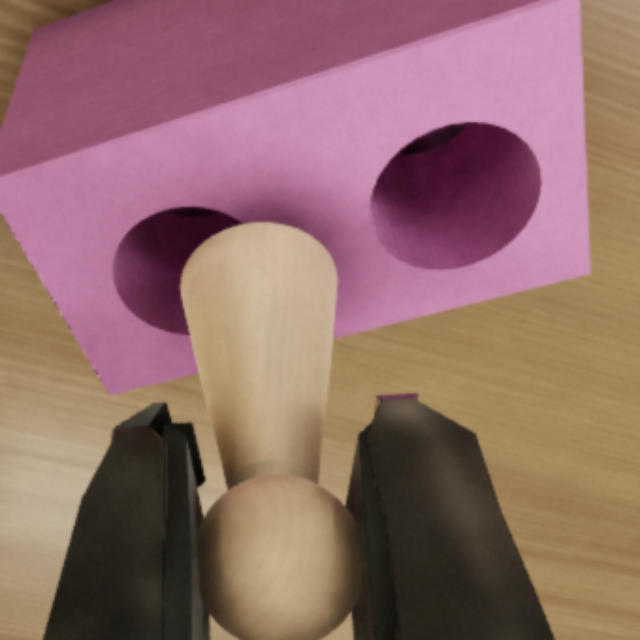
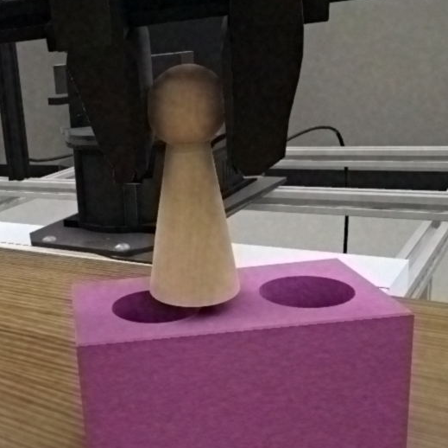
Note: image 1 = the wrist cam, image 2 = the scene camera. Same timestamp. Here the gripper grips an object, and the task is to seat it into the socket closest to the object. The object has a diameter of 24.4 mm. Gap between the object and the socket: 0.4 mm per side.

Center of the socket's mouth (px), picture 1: (191, 275)
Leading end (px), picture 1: (258, 286)
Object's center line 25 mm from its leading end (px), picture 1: (267, 404)
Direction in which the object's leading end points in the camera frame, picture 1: [-0.01, -0.75, 0.66]
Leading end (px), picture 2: (194, 288)
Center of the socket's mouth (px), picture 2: (156, 305)
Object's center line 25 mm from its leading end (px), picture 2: (190, 202)
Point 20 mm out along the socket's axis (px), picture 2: (151, 237)
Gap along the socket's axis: 4.7 mm
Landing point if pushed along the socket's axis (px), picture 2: (194, 304)
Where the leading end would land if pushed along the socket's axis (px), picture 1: (257, 268)

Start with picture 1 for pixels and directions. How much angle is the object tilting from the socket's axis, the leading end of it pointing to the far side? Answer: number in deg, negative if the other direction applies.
-3

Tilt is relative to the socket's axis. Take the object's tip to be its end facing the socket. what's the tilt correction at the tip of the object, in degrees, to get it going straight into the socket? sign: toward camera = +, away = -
-3°

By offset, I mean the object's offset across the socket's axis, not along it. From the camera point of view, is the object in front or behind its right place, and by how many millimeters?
In front, 1.0 mm

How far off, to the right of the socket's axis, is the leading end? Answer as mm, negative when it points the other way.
10.6

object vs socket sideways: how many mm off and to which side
10.6 mm, right
